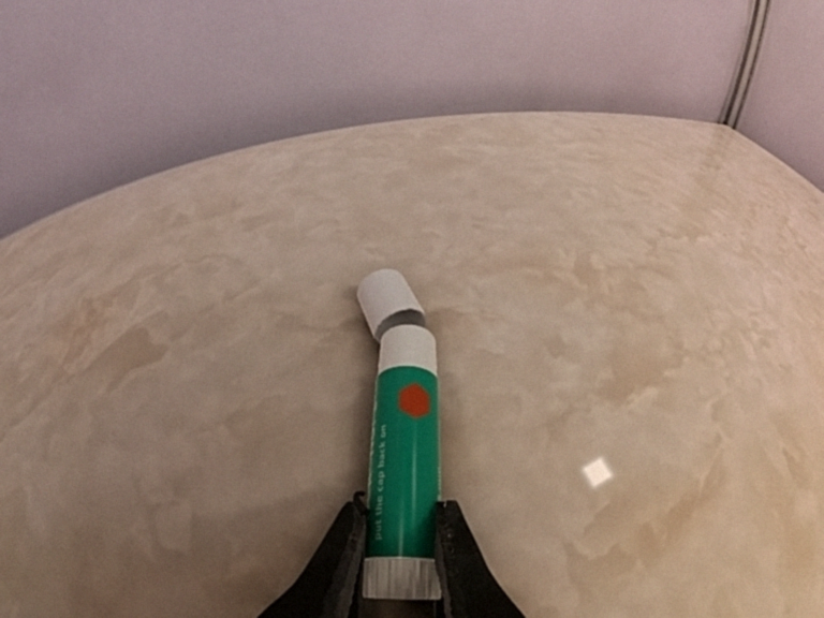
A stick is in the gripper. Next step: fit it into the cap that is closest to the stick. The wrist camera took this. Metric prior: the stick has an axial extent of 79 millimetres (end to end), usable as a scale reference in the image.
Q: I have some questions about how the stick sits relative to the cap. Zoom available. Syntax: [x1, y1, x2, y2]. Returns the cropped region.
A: [300, 250, 610, 560]
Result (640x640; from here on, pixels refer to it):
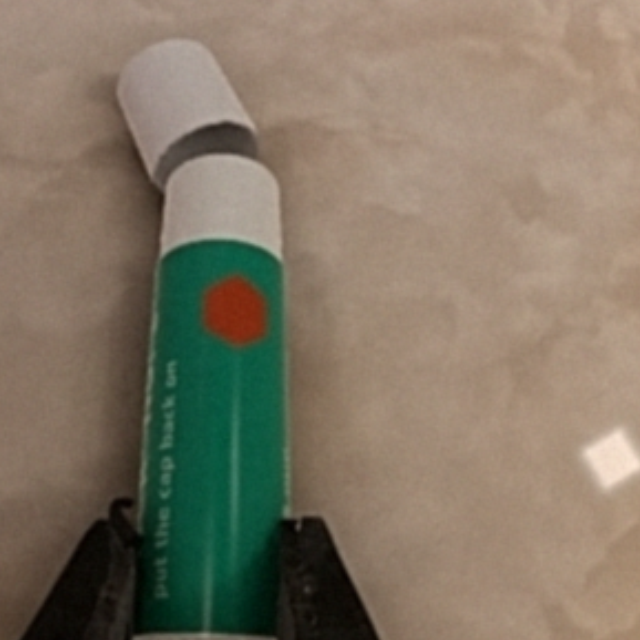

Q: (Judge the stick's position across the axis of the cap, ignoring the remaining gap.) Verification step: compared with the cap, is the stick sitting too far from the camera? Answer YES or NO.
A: NO

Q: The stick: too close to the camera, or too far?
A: Too close

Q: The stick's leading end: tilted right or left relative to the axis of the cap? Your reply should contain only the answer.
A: right

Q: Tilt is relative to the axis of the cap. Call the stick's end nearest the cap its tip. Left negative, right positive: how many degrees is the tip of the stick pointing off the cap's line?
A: 22.0°

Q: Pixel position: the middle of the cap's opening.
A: (207, 162)

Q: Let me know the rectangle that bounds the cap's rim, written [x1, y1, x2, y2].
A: [156, 122, 258, 199]

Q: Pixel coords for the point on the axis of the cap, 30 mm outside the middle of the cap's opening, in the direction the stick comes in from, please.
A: (280, 308)

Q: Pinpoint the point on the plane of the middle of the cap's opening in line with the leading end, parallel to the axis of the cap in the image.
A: (206, 156)

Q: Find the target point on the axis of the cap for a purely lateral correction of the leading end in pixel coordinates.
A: (224, 195)

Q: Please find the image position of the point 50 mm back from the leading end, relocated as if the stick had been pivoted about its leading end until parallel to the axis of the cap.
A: (364, 467)
